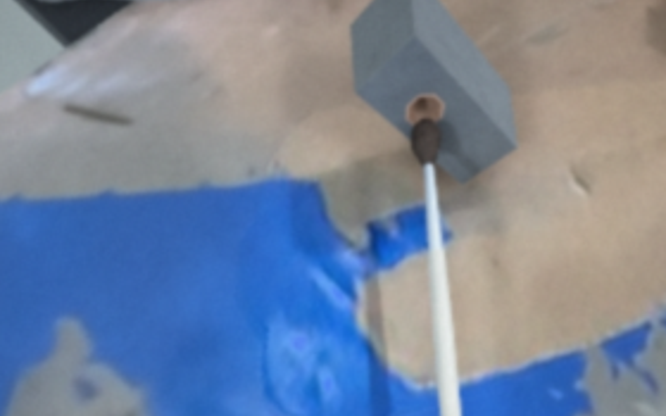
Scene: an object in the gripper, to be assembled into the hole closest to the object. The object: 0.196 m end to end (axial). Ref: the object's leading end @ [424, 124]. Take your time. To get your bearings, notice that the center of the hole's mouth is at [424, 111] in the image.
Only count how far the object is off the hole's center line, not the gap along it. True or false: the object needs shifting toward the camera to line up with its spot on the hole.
True

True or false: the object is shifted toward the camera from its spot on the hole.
False

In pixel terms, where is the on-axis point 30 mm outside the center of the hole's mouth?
[431, 176]

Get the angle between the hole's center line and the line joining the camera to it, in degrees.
44.2

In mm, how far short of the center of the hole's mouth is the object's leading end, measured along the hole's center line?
2.5 mm

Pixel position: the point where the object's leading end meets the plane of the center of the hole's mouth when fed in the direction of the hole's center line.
[424, 119]

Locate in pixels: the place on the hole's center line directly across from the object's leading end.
[425, 116]

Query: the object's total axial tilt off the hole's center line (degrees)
0.3
